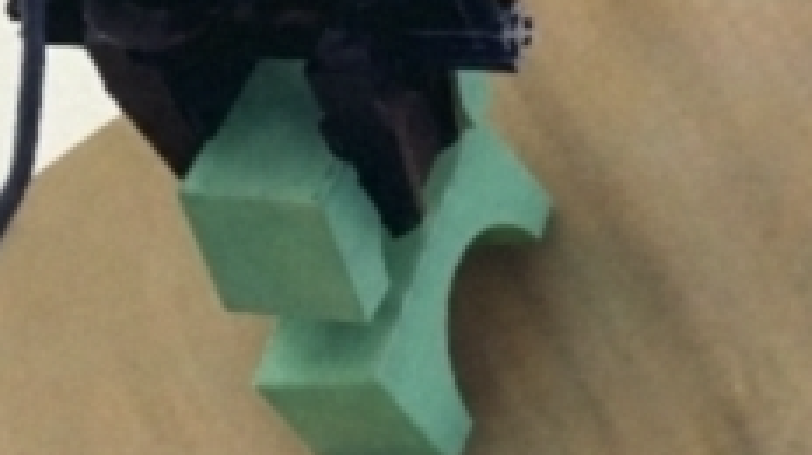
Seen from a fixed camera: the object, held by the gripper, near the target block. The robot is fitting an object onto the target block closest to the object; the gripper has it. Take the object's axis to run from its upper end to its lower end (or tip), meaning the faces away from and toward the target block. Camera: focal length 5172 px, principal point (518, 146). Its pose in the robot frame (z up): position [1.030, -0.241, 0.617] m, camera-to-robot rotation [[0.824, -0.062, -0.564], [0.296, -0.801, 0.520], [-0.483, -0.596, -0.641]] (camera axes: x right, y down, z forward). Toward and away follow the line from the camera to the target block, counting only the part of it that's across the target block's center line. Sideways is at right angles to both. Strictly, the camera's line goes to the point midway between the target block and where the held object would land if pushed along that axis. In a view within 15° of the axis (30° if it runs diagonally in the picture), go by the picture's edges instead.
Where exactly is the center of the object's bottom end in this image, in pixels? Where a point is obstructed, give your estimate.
(361, 202)

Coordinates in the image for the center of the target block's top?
(362, 245)

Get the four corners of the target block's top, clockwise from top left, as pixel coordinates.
(350, 117), (477, 107), (374, 379), (245, 385)

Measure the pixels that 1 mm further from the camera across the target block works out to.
3.5

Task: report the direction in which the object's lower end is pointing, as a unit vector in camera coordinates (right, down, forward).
[0.27, 0.73, 0.63]

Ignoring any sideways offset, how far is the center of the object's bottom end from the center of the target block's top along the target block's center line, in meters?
0.008 m

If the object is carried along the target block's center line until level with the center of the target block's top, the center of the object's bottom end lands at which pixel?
(383, 228)

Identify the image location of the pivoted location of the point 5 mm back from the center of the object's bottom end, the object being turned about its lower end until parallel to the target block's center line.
(347, 186)

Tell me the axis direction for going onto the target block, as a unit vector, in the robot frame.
[0.00, 0.00, -1.00]

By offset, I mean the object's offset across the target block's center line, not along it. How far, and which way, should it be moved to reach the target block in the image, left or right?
5 mm left

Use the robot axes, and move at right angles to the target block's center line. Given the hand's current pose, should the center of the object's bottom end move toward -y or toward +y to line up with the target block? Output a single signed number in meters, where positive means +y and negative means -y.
-0.004

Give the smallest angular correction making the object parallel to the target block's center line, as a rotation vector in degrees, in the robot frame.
[10, -10, 0]

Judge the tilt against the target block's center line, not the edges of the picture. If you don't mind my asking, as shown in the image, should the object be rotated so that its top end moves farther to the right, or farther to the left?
Its top end should move 14.5° farther to the left.

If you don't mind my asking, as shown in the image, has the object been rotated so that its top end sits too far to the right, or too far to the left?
Its top end sits 14.5° too far to the right.
